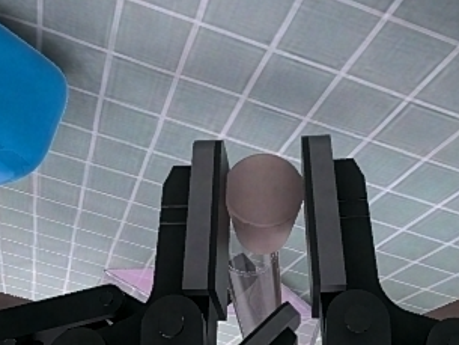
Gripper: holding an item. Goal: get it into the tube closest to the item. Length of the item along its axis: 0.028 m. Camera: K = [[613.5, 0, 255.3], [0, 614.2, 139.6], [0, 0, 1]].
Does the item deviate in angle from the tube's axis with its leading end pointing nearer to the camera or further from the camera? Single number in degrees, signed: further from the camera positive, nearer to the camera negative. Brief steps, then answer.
Leading end at (262, 228)
20 mm back along its center line: (263, 200)
If it were straight, that would be at (259, 196)
The difference has a component of 4.9 px nearer to the camera
At about 3.57 px/mm, that's 4.9 / 3.57 = 1.4 mm
Its back end leans asin(1.4 / 20) = 4° that way, so its leading end points further from the camera
Answer: 4
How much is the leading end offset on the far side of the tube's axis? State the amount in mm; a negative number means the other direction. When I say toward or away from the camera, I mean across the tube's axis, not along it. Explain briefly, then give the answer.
Leading end at (262, 228), tube at (247, 245)
Gap along the axis ≈ 20.3 mm
Pushed straight in, it lands at (265, 255)
Its miss has a component of 12.5 px nearer to the camera
Scale that way ≈ 3.04 px/mm
Offset = 12.5 / 3.04 = 4.1 mm
Answer: -4.1
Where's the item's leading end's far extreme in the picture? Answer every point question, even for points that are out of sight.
(258, 203)
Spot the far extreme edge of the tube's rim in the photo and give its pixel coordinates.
(244, 220)
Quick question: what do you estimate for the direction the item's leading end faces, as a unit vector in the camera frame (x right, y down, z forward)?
[0.00, 0.48, 0.88]
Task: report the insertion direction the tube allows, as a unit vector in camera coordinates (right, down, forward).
[0.06, 0.53, 0.85]
